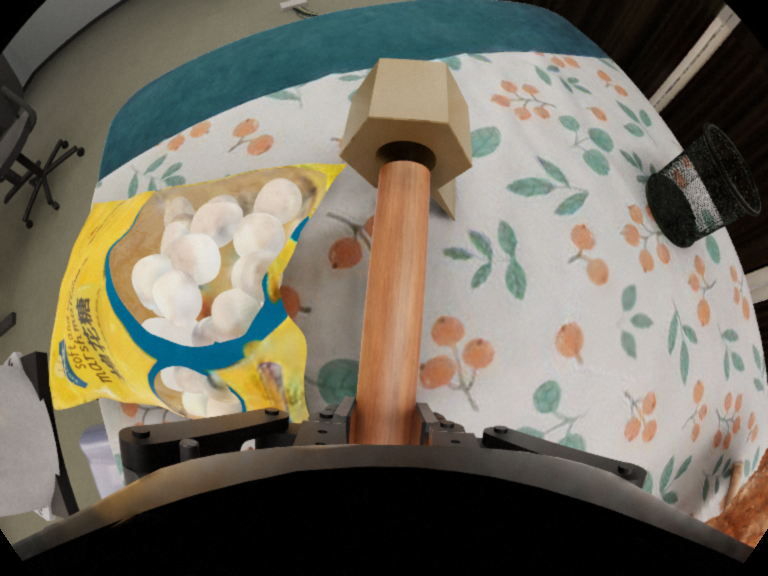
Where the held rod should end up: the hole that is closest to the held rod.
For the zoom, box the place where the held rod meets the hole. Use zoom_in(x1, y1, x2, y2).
zoom_in(280, 110, 520, 350)
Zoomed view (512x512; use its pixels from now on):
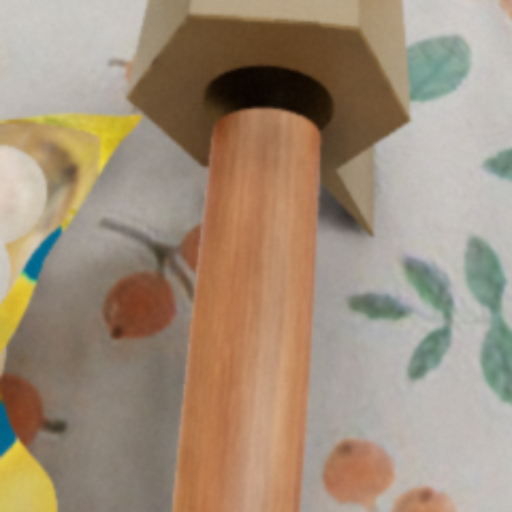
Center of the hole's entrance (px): (268, 107)
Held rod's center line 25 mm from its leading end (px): (260, 228)
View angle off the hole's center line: 52 degrees
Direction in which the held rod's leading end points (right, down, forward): [0.08, -0.99, 0.13]
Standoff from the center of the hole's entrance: 4.3 mm
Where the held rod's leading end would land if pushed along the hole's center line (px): (268, 120)
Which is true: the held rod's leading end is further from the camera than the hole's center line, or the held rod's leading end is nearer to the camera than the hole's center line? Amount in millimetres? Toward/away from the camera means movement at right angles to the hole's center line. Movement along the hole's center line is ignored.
Further, 5.4 mm
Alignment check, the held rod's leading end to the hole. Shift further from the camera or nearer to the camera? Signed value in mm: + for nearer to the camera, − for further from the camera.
5.4
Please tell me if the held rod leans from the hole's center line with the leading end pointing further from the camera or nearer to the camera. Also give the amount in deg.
Nearer, 6 degrees
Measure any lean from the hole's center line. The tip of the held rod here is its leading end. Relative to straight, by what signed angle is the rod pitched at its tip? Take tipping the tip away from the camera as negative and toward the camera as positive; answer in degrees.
+6°
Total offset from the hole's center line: 5.4 mm
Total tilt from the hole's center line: 6 degrees
